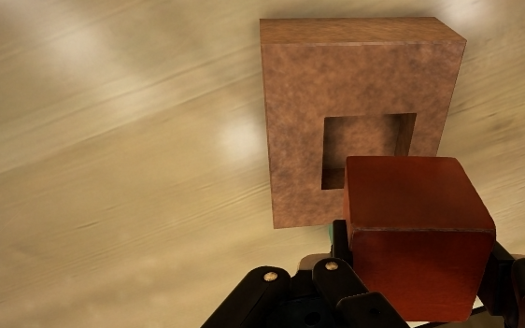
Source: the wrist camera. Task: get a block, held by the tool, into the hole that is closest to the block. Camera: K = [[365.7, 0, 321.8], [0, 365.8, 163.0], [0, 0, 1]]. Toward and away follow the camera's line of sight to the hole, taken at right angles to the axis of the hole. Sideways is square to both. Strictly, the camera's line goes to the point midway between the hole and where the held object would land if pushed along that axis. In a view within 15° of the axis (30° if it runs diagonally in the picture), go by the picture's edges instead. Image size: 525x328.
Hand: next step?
Tilt the block's back end 6° right and 9° away from the camera, pivoting on its leading end. Move the block 4.0 mm left. Then slide it straight in.
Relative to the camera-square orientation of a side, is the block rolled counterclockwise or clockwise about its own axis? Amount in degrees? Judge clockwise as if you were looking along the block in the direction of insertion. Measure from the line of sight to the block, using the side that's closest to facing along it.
Clockwise, 18°
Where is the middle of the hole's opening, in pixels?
(366, 153)
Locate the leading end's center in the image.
(394, 199)
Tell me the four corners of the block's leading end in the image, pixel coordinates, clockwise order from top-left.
(345, 154), (456, 155), (437, 238), (341, 237)
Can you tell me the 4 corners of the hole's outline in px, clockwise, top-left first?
(324, 117), (417, 112), (402, 184), (321, 190)
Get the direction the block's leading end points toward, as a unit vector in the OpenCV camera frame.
[0.01, -0.52, 0.85]
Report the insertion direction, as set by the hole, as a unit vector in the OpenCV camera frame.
[-0.15, -0.60, 0.79]
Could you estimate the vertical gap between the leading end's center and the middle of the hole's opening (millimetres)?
41.6 mm
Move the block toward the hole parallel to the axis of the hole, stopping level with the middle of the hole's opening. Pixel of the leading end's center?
(373, 151)
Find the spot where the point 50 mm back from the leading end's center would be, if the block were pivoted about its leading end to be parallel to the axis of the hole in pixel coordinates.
(434, 287)
